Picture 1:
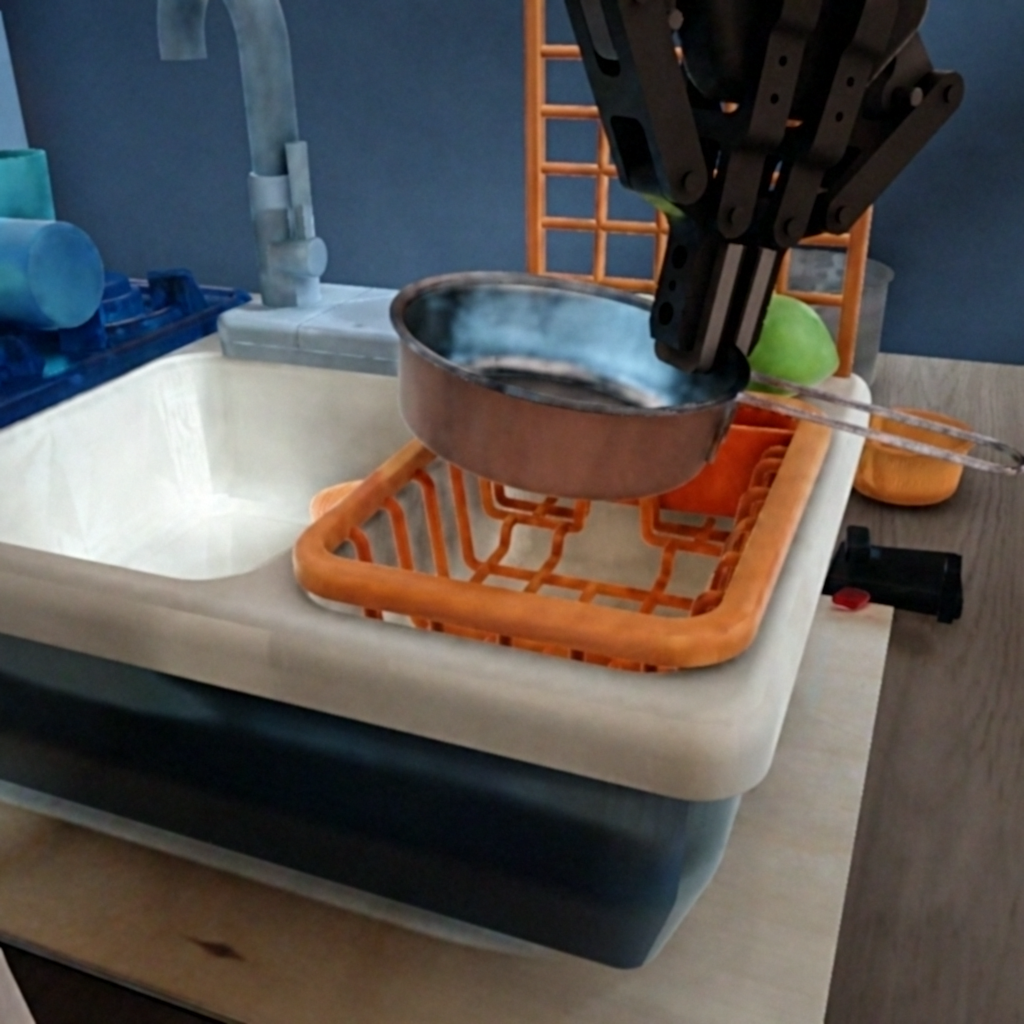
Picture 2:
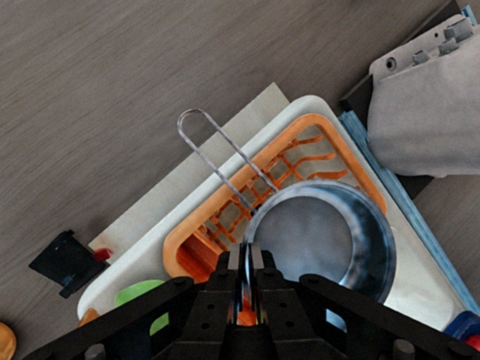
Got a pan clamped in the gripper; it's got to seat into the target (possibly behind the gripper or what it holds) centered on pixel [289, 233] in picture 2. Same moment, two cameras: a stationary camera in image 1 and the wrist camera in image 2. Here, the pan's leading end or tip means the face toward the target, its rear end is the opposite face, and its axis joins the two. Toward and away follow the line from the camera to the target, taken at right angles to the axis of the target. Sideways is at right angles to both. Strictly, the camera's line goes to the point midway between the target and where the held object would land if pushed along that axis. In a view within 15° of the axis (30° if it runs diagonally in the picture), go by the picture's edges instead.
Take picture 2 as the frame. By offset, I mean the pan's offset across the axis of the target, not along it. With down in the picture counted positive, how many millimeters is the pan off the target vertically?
2.3 mm

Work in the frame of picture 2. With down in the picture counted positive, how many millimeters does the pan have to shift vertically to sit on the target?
-2.3 mm

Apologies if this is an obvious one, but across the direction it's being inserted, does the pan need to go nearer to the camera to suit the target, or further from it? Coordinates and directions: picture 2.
nearer

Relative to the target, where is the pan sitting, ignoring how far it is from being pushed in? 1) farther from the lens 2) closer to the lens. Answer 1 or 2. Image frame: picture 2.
1

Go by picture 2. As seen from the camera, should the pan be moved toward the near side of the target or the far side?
near

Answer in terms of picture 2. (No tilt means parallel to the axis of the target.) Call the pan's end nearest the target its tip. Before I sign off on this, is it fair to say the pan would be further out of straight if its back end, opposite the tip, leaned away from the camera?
No

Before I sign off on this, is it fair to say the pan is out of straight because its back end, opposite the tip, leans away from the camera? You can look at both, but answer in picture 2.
No
